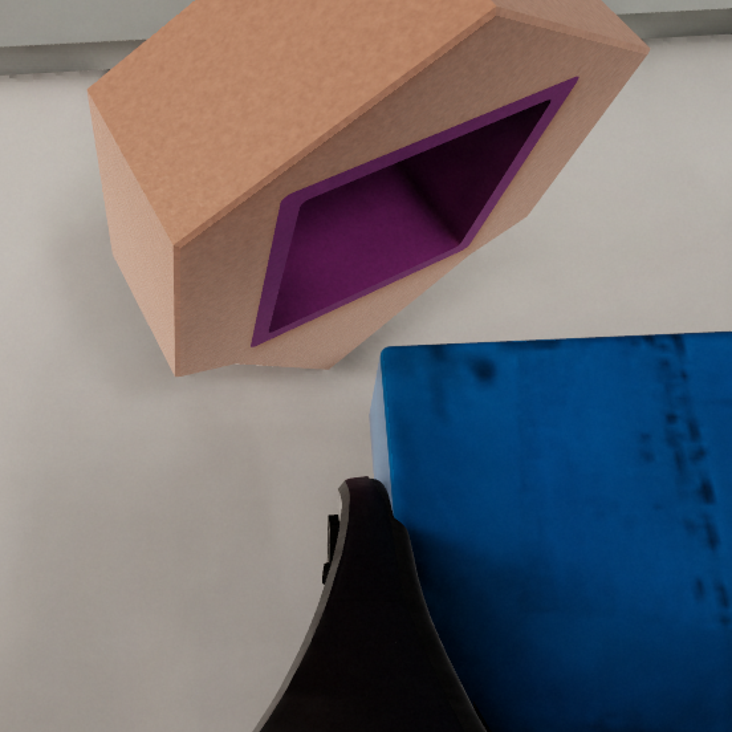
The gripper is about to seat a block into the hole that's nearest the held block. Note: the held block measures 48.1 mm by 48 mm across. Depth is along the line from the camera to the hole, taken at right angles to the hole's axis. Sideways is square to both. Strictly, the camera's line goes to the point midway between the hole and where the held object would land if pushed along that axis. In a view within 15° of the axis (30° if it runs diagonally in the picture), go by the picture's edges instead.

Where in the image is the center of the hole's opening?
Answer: [395, 228]
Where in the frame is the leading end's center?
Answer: [523, 377]
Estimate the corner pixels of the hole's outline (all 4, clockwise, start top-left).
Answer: [301, 202], [553, 97], [459, 245], [267, 334]
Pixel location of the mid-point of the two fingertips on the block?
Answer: [543, 530]
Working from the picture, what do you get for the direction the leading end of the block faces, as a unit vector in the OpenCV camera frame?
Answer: [-0.01, -0.93, 0.36]
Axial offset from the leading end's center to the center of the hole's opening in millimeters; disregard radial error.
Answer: 35 mm
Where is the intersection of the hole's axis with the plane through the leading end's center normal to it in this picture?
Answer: [510, 389]
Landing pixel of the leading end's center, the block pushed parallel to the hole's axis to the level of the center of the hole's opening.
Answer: [403, 211]
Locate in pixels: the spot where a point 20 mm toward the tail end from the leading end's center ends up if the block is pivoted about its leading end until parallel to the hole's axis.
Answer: [605, 489]
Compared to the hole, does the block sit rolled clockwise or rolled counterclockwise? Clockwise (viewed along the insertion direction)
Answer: Counterclockwise
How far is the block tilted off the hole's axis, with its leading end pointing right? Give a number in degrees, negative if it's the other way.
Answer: 26
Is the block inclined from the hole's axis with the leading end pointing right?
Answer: Yes
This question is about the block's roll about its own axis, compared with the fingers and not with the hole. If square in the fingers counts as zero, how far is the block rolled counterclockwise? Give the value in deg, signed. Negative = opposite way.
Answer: 6
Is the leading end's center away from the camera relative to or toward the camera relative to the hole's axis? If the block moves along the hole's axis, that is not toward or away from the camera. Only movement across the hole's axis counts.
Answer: Toward
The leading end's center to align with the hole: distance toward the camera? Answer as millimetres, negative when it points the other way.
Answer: -5
